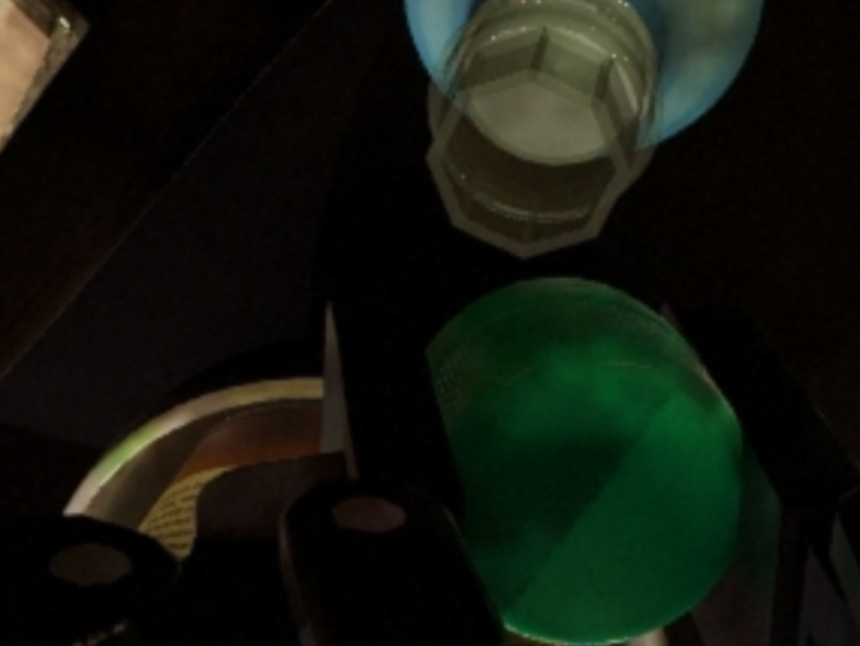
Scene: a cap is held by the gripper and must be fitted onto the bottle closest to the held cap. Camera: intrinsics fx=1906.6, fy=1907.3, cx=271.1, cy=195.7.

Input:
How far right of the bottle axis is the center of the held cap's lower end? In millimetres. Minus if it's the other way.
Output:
7.7

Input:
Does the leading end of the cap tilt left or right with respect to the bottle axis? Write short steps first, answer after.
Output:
Leading end at [550, 417]
10 mm back along its center line: [572, 461]
If it were straight, that would be at [538, 476]
The difference has a component of 29.2 px right
At about 12.62 px/mm, that's 29.2 / 12.62 = 2.3 mm
Its back end leans asin(2.3 / 10) = 13° that way, so its leading end points left
Answer: left

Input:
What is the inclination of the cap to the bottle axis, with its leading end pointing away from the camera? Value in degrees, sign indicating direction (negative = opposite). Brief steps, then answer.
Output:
Leading end at [550, 417]
10 mm back along its center line: [572, 461]
If it were straight, that would be at [538, 476]
The difference has a component of 20.2 px closer to the camera
At about 10.81 px/mm, that's 20.2 / 10.81 = 1.9 mm
Its back end leans asin(1.9 / 10) = 11° that way, so its leading end points farther from the camera
Answer: 11

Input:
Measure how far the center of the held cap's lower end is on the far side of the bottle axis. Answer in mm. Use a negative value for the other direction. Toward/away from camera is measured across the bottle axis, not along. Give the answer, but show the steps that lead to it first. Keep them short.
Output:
Leading end at [550, 417], bottle at [527, 165]
Gap along the axis ≈ 38.3 mm
Pushed straight on, it lands at [585, 242]
Its miss has a component of 61.1 px farther from the camera
Scale that way ≈ 8.97 px/mm
Offset = 61.1 / 8.97 = 6.8 mm
Answer: 6.8
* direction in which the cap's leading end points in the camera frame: [-0.04, -0.24, 0.97]
